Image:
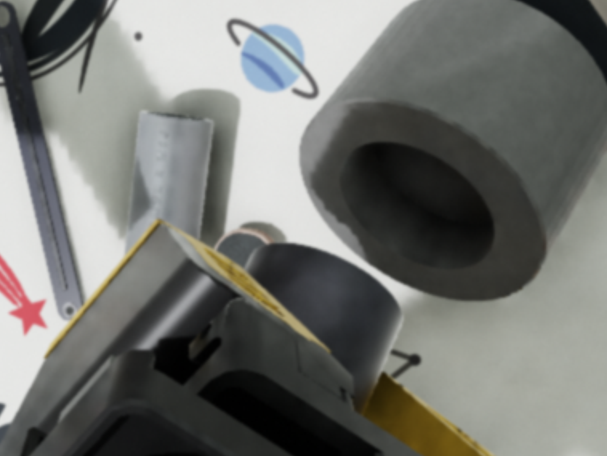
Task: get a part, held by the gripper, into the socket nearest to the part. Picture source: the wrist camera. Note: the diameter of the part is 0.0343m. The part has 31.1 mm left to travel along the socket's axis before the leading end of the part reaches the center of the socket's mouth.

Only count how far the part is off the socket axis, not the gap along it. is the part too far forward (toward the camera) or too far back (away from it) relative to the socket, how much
too far forward, 1.3 mm
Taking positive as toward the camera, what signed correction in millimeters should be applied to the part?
-1.3 mm
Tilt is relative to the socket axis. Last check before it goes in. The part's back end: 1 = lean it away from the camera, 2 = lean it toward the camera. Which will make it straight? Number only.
2
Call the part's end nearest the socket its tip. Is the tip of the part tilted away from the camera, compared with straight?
No
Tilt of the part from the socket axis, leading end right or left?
Left
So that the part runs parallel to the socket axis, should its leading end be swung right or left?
Right
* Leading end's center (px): (325, 290)
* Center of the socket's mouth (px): (414, 208)
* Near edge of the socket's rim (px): (446, 163)
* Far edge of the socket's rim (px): (386, 247)
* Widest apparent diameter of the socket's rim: 171 px
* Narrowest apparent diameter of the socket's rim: 103 px
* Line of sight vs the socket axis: 53 degrees
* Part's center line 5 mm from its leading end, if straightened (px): (313, 307)
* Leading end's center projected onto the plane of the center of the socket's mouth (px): (395, 191)
